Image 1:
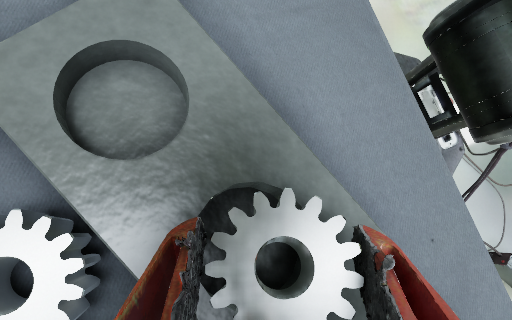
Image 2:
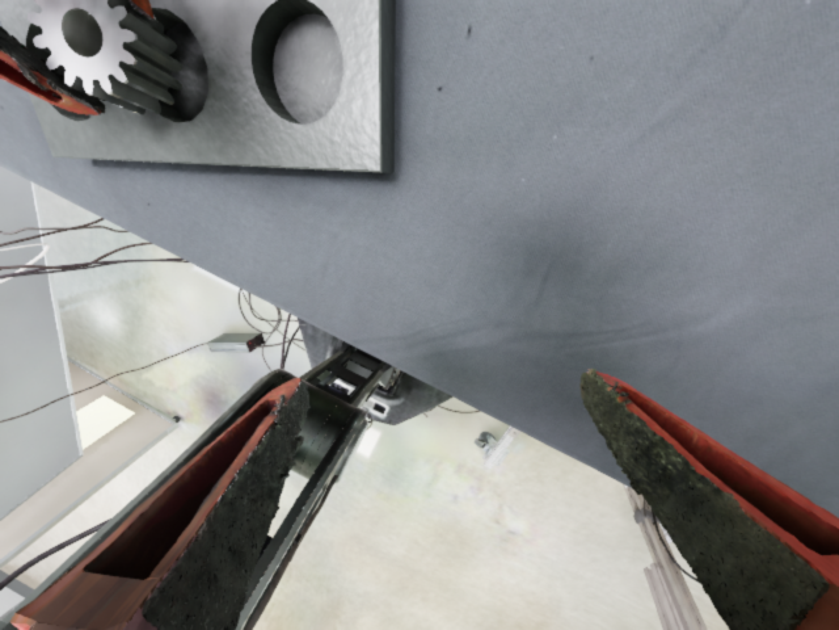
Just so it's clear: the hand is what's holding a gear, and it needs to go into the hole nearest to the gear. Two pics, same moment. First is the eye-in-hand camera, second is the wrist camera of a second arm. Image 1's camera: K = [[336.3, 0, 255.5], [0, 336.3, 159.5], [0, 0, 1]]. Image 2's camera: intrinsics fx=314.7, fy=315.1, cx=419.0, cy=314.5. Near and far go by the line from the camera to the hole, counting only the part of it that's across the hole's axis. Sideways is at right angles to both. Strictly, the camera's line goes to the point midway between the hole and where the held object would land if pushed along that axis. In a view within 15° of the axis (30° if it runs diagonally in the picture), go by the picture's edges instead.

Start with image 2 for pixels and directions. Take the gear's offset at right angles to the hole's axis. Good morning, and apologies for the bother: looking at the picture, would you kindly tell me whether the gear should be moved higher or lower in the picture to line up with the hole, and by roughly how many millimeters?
Higher, by 2 mm

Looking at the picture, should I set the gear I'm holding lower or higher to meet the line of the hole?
higher

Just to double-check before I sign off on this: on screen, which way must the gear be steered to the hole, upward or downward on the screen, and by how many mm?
Upward, 2 mm

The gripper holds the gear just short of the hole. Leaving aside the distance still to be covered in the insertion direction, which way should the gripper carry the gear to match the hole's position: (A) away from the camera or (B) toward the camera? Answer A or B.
B

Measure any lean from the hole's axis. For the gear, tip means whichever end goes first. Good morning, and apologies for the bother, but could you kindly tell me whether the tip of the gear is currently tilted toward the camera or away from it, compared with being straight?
Away

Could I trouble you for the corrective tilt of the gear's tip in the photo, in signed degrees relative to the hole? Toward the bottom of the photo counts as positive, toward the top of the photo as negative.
-10°

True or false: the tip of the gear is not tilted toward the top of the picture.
True

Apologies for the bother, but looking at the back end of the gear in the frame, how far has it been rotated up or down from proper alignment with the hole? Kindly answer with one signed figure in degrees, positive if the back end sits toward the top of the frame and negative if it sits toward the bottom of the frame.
+10°
